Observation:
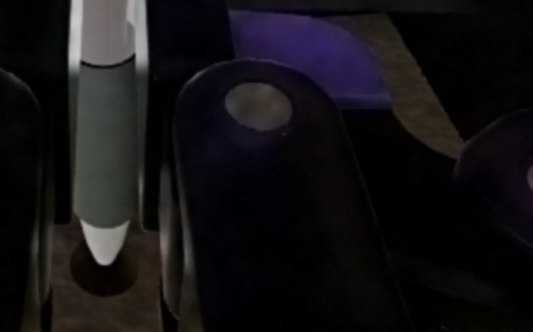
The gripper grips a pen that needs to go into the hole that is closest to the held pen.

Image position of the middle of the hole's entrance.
[104, 265]

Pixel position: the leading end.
[104, 256]

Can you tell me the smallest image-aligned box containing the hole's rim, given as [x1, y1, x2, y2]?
[69, 235, 140, 296]

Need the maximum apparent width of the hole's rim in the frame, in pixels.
71 px

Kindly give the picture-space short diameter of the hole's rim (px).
61 px

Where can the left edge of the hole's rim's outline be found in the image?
[69, 264]

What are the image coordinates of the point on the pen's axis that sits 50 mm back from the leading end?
[106, 65]

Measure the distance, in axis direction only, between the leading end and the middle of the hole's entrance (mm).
2.4 mm

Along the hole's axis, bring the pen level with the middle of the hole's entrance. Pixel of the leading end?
[104, 263]

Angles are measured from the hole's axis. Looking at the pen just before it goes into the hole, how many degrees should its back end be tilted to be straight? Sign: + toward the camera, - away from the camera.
-4°

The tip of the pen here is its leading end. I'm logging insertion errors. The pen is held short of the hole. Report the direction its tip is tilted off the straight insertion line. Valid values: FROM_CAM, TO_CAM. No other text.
FROM_CAM

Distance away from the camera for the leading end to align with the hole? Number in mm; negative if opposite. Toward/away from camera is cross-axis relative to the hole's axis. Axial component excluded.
-0.3

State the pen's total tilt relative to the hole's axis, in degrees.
4°
